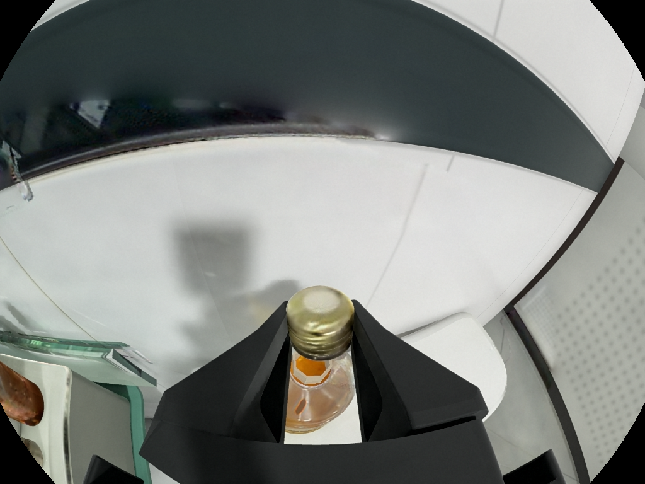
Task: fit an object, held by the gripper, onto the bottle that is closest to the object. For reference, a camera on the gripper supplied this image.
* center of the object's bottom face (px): (321, 334)
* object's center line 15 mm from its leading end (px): (321, 313)
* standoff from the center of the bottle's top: 34.1 mm
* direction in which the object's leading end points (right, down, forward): [-0.01, 0.83, 0.55]
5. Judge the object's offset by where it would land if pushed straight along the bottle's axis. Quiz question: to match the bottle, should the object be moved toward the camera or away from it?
Toward it
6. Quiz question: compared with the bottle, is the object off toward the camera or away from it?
Away from it
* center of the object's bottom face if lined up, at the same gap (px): (320, 337)
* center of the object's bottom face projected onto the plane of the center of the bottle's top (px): (313, 357)
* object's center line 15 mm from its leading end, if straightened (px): (325, 319)
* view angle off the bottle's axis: 19°
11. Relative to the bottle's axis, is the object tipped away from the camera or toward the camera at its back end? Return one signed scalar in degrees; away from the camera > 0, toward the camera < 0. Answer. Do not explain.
9
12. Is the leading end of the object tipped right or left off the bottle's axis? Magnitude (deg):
right, 10°
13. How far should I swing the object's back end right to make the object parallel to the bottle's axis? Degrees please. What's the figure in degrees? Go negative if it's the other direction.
10
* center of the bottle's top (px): (312, 360)
